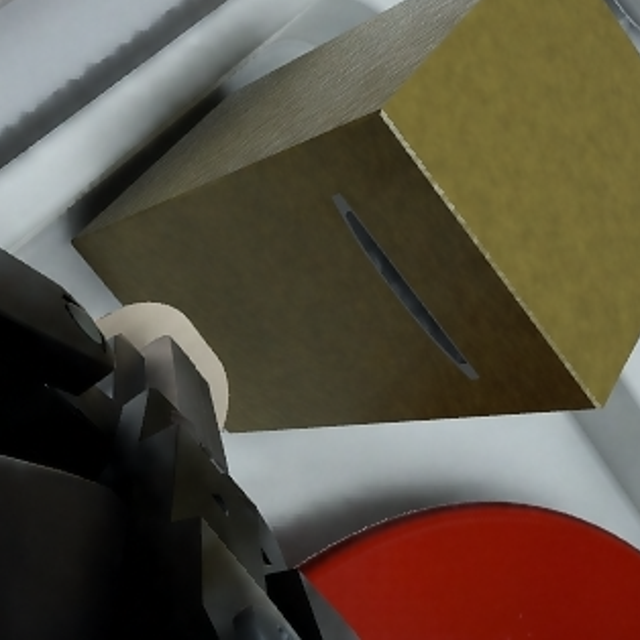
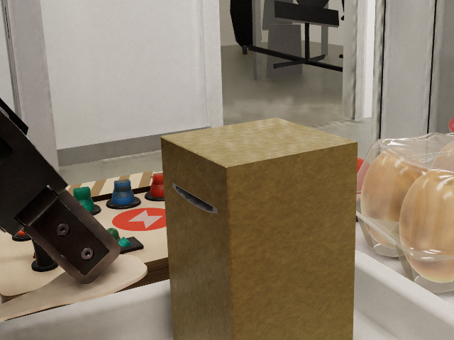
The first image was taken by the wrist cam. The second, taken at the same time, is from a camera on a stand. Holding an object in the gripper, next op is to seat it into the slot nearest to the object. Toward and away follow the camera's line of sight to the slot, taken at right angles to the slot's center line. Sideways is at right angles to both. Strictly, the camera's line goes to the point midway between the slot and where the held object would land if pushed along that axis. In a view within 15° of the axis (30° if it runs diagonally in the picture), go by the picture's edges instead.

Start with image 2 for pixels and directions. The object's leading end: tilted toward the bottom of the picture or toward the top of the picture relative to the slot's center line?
Up
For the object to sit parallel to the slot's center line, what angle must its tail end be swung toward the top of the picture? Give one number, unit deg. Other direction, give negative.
4
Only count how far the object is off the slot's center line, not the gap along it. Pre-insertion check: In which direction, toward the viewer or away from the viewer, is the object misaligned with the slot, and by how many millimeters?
Away from the viewer, 21 mm
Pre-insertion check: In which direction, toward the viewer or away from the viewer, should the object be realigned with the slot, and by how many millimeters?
Toward the viewer, 21 mm
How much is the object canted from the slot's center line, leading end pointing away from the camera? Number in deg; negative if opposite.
-4
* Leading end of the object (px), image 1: (201, 339)
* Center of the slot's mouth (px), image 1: (402, 289)
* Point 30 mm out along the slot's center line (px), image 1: (300, 426)
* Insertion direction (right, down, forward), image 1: [0.56, -0.58, 0.59]
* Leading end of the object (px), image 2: (142, 263)
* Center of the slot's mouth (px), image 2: (193, 199)
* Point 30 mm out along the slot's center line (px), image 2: (122, 215)
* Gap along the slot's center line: 19 mm
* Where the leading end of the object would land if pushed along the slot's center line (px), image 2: (184, 252)
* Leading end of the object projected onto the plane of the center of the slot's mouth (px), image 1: (266, 265)
